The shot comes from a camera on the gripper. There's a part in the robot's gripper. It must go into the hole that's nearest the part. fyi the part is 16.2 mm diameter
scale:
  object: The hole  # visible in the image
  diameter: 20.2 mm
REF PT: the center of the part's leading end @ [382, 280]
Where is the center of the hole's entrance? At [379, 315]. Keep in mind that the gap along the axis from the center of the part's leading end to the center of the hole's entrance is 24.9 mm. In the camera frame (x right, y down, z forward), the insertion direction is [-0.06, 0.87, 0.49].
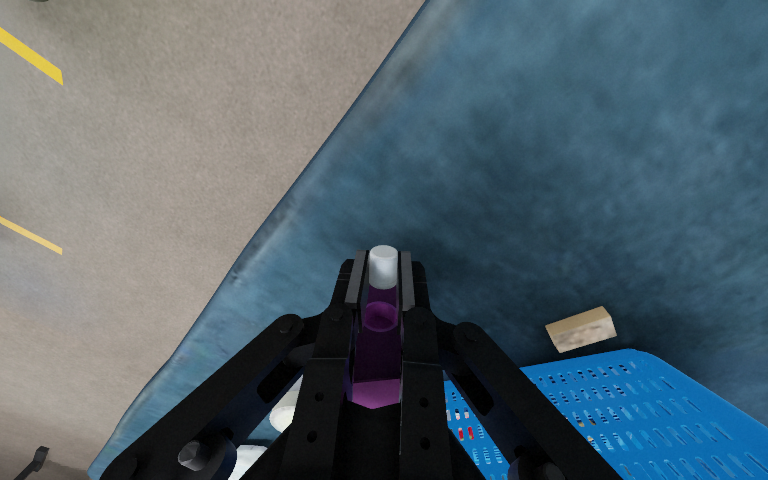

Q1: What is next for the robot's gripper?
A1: Shift the part 3 mm to the near side. Then push it straight in.

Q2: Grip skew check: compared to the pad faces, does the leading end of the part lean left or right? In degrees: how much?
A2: 1 degree left
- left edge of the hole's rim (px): [362, 314]
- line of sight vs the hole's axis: 43 degrees
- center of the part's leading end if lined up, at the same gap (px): [382, 283]
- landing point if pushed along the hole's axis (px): [380, 312]
